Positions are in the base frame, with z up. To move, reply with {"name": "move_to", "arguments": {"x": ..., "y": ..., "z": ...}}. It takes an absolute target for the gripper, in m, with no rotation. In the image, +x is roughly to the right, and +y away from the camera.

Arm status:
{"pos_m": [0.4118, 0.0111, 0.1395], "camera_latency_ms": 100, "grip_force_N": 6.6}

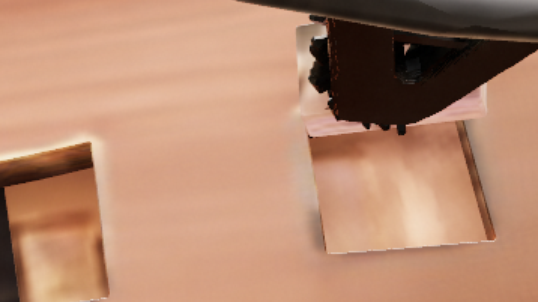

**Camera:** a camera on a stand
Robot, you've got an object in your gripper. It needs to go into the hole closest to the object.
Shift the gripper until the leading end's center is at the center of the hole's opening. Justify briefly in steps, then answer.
Now at [0.4118, 0.0111, 0.1395]
Move by [-0.0007, 0.0002, -0.0285]
x: 0.4118 - 0.0007 = 0.4111
y: 0.0111 + 0.0002 = 0.0113
z: 0.1395 - 0.0285 = 0.1110
Answer: {"name": "move_to", "arguments": {"x": 0.4111, "y": 0.0113, "z": 0.1110}}
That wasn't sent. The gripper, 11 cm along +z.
{"name": "move_to", "arguments": {"x": 0.4118, "y": 0.0111, "z": 0.2495}}
